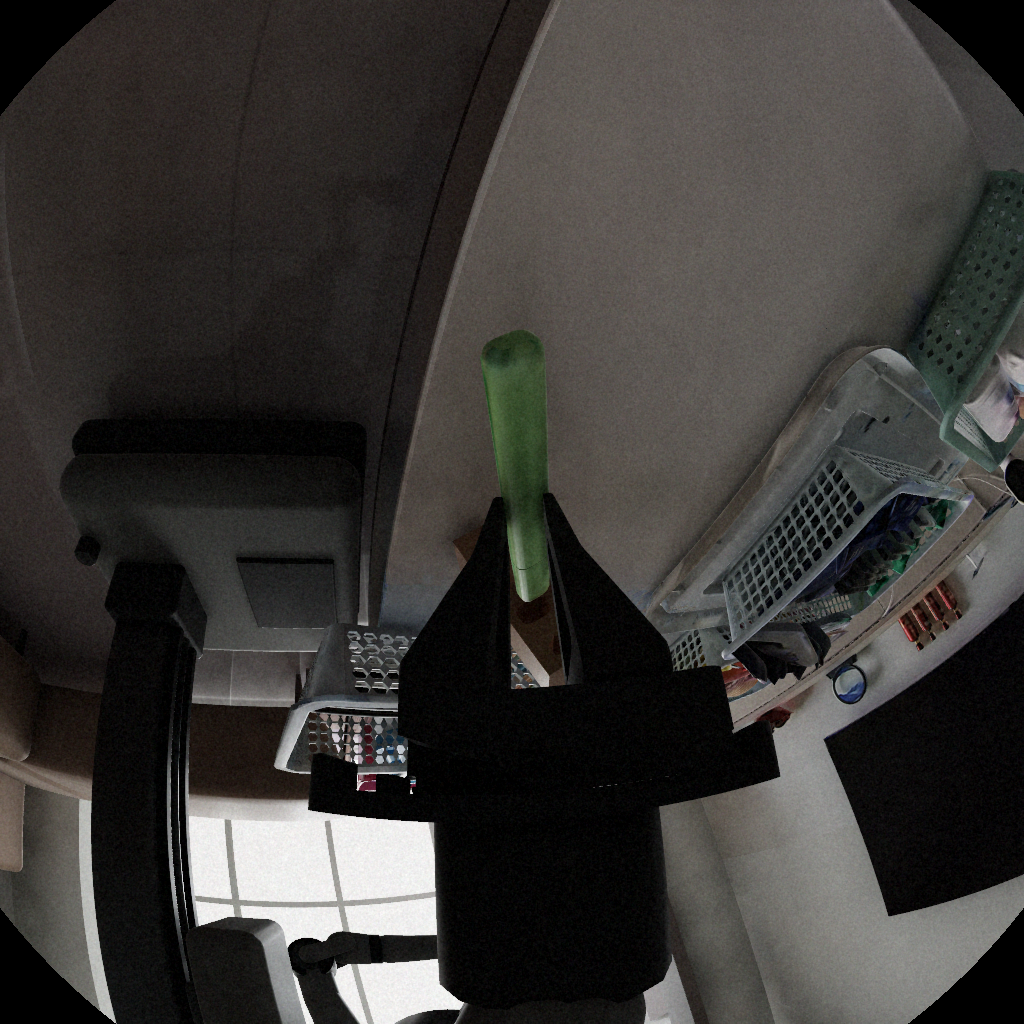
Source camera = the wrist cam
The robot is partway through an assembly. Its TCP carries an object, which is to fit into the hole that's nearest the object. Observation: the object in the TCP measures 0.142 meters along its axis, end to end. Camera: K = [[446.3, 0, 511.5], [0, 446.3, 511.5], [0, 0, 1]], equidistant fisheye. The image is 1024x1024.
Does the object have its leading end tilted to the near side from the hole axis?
No

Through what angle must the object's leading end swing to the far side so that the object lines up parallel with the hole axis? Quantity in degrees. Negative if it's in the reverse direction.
-5.8

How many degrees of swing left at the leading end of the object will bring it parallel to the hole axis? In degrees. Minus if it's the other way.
1.0

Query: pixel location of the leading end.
(533, 591)

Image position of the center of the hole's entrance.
(533, 610)

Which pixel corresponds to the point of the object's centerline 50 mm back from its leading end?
(528, 539)

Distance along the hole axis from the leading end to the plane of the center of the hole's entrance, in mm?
19.7 mm

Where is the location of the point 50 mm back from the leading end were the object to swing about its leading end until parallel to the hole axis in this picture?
(530, 528)
